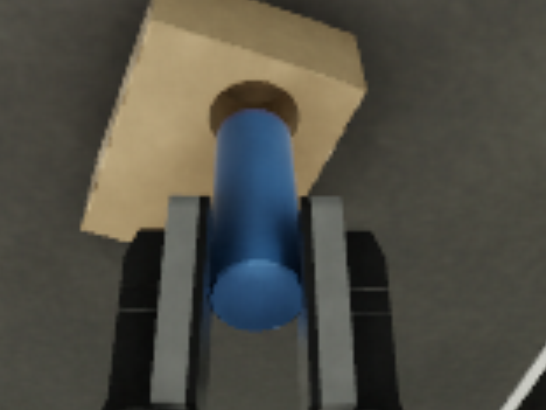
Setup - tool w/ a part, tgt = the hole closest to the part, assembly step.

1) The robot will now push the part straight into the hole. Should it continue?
No. Swing the part's back end 6° to the far side, pivoting on its leading end. Then push it straight in.

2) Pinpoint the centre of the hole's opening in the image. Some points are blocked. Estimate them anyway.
(253, 118)

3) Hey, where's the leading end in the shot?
(253, 139)

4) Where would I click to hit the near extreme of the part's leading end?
(253, 106)

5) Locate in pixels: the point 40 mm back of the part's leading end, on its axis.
(256, 260)

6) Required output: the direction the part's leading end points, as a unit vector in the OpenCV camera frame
[0.02, -0.62, 0.78]

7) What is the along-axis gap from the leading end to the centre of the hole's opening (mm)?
7.6 mm

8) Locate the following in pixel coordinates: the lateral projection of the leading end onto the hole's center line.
(254, 139)

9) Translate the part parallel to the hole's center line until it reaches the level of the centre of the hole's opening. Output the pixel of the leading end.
(253, 119)
